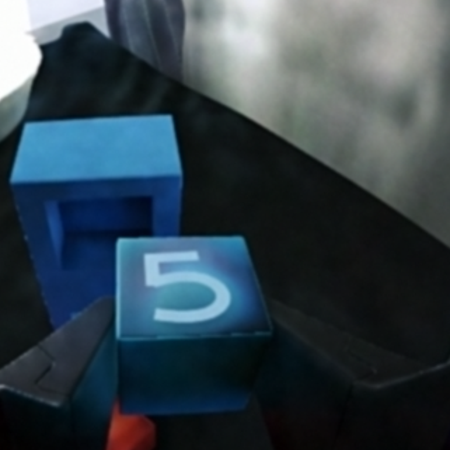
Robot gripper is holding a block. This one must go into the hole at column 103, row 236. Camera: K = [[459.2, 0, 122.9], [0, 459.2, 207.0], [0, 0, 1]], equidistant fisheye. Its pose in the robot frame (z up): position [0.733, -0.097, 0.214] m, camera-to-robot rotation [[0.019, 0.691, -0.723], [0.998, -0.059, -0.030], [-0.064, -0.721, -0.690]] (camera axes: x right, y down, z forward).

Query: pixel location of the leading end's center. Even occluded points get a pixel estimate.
(177, 281)

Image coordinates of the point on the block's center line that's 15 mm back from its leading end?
(183, 327)

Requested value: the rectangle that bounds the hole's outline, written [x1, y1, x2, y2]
[43, 195, 156, 270]

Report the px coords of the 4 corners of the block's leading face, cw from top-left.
(117, 236), (243, 235), (226, 318), (118, 321)

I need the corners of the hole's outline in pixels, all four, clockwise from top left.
(43, 200), (156, 195), (155, 266), (59, 270)

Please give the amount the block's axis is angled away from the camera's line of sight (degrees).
45

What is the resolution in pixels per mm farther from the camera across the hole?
2.2

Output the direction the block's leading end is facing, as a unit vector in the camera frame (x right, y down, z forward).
[-0.01, -0.58, 0.82]

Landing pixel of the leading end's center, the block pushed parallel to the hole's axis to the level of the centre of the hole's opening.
(168, 208)

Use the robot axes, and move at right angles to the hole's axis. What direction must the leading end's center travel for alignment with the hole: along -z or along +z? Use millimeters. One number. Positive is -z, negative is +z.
10

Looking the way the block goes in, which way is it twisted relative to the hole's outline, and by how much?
Clockwise, 2°

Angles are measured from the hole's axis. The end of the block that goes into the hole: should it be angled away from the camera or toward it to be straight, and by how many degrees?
Toward the camera, 8°

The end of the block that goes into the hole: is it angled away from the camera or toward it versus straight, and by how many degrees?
Away from the camera, 8°

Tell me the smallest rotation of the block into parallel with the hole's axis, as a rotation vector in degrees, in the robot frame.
[0, 8, 0]

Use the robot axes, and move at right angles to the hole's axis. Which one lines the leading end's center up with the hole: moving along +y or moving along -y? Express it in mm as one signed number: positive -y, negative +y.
20

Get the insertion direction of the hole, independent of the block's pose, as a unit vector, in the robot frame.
[-1.00, 0.00, 0.00]

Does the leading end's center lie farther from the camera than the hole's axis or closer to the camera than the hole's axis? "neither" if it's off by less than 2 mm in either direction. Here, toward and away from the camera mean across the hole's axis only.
closer

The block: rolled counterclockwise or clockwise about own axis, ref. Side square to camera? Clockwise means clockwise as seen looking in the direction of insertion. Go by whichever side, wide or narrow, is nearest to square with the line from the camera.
clockwise

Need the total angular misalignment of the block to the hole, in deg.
8
